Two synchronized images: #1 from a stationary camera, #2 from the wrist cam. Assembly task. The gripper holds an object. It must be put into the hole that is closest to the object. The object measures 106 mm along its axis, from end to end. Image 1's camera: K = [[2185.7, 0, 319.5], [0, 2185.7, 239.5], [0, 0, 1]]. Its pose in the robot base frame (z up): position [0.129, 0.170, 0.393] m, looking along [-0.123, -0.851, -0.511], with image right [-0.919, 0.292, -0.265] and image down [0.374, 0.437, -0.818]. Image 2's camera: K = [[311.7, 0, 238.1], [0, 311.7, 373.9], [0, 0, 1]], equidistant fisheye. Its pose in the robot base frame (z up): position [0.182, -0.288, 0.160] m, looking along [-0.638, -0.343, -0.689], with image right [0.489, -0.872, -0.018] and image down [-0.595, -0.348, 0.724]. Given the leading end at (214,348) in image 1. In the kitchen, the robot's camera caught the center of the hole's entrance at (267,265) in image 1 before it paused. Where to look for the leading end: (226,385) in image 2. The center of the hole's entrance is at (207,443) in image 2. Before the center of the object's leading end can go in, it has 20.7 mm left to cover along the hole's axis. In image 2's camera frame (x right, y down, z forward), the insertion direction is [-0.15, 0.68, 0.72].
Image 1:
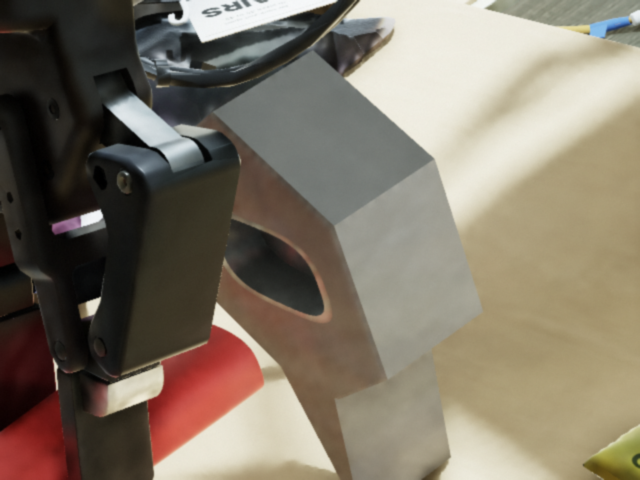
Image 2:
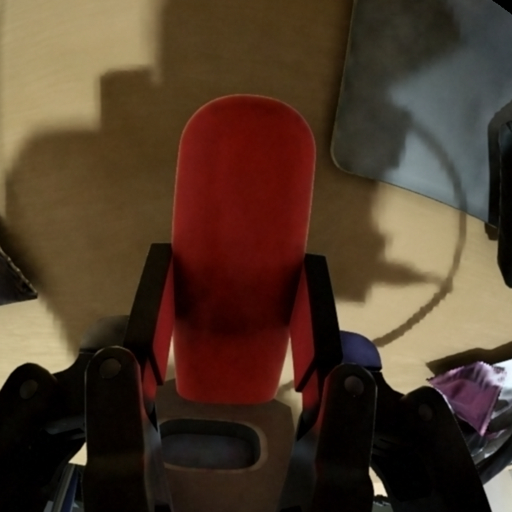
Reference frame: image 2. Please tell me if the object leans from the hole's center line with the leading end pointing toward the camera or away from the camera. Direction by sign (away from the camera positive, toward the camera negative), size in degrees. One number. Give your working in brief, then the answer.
Leading end at (226,385)
50 mm back along its center line: (235,281)
If it were straight, that would be at (246,281)
The difference has a component of 1.5 px toward the camera
At about 1.53 px/mm, that's 1.5 / 1.53 = 1.0 mm
Its tail end leans asin(1.0 / 50) = 1° that way, so its leading end points away from the camera
Answer: 1
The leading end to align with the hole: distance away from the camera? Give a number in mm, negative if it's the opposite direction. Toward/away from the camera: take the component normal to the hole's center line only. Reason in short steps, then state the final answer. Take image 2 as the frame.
Image 2: leading end at (226,385), hole at (207,443)
Image 1: leading end at (214,348), hole at (267,265)
Let g be the gap along the axis, d the offset away from image 2's camera, and s the offset to the right in image 2
s ≈ 4.2 mm
In image 2 it looks 25.0 mm out along the axis: 0.51 g + 0.86 d - 0.03 s = 25.0
In image 1 it looks 24.4 mm out along the axis: 0.92 g + 0.24 d + 0.31 s = 24.4
Solving: g = 20.7 mm, d = 16.9 mm
Answer: -16.9
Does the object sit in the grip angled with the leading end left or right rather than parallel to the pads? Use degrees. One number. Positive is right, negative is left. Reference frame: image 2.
1
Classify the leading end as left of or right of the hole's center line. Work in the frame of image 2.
right
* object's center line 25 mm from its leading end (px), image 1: (145,398)
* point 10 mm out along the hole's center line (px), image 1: (238,284)
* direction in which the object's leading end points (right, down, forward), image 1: [0.71, -0.51, 0.48]
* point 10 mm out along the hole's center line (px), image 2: (209,431)
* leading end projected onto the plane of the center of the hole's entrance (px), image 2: (221,414)
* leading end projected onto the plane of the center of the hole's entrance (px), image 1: (272,309)
